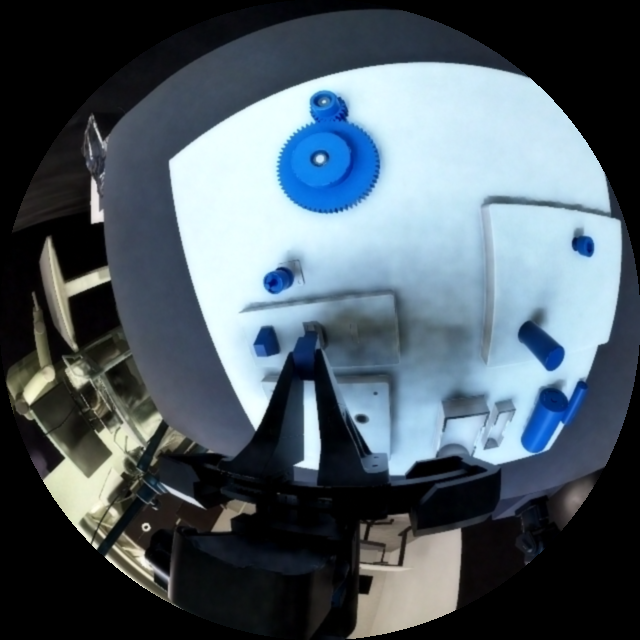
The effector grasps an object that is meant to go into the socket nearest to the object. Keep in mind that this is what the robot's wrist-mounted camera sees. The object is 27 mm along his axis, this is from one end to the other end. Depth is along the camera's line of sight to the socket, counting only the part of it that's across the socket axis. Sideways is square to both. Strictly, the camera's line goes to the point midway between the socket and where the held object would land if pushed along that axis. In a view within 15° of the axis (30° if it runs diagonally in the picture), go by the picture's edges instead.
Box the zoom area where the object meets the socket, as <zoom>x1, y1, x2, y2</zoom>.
<zoom>260, 300, 360, 400</zoom>
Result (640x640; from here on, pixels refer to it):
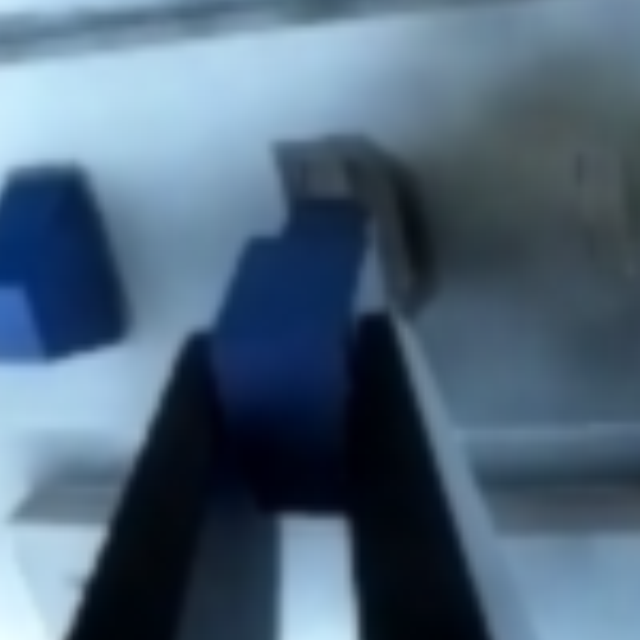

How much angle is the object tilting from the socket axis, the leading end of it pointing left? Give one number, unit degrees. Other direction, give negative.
+10

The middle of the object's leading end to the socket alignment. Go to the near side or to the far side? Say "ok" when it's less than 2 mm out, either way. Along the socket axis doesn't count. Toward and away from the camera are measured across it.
ok

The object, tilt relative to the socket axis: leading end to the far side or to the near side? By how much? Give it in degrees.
Near side, 1 degree
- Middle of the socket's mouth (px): (360, 236)
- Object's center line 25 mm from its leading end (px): (296, 419)
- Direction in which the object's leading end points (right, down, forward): [0.14, -0.48, 0.86]
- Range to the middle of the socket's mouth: 15.3 cm
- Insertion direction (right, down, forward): [0.28, -0.38, 0.88]
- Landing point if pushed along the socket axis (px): (361, 234)
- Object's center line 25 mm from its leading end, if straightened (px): (257, 392)
